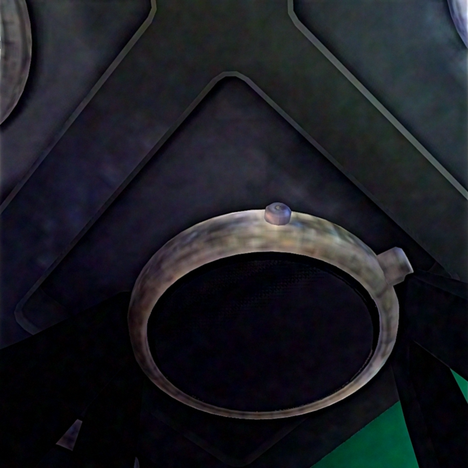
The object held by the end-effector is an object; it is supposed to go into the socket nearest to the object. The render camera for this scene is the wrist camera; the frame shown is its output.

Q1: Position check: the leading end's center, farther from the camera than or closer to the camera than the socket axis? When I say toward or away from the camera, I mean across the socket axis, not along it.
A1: closer

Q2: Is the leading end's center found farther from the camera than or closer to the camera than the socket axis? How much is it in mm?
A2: closer, 4 mm

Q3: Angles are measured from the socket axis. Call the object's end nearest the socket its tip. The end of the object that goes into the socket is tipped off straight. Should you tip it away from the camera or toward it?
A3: away

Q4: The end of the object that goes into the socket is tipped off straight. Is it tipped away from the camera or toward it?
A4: toward

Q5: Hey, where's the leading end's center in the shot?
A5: x=261, y=308

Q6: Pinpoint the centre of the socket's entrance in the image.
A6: x=234, y=302

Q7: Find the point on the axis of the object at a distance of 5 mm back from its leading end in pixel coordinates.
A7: x=262, y=329

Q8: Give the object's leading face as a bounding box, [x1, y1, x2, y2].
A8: [134, 203, 388, 388]

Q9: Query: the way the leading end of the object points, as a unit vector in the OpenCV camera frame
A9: [-0.01, -0.60, 0.80]

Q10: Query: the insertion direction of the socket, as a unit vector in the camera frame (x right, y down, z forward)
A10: [0.01, -0.42, 0.91]

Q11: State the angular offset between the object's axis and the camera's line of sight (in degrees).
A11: 45°

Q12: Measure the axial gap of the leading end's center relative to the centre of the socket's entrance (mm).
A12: 9 mm

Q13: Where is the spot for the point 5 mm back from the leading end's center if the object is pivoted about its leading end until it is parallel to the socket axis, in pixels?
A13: x=262, y=324

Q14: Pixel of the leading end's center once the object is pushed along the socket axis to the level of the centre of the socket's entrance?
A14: x=259, y=284
